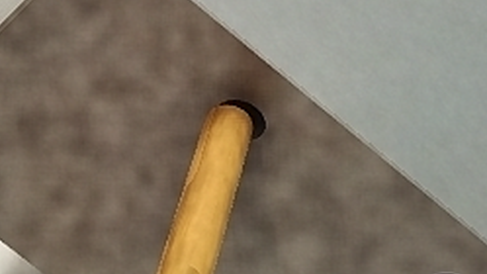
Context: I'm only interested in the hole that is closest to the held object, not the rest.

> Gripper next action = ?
Swing the held object's tail end 5° left and 8° away from the camera, pivoting on its leading end. Shift the held object 1.5 mm right and 0.7 mm away from the camera. Then guide it straight in.
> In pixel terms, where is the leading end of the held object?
(230, 120)
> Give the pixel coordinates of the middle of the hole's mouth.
(240, 120)
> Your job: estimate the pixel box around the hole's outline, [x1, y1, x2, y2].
[215, 99, 265, 140]
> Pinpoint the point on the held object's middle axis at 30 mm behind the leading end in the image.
(197, 233)
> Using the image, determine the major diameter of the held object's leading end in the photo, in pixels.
48 px
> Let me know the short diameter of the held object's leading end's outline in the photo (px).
38 px
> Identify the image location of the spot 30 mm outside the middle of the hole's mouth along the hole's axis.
(184, 244)
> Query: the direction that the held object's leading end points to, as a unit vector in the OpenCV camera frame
[0.23, -0.58, 0.79]
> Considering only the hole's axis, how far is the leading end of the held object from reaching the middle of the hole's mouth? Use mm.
1.7 mm
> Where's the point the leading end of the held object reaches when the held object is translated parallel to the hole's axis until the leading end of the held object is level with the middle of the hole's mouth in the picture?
(233, 113)
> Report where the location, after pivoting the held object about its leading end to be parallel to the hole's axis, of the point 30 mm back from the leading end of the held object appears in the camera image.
(173, 245)
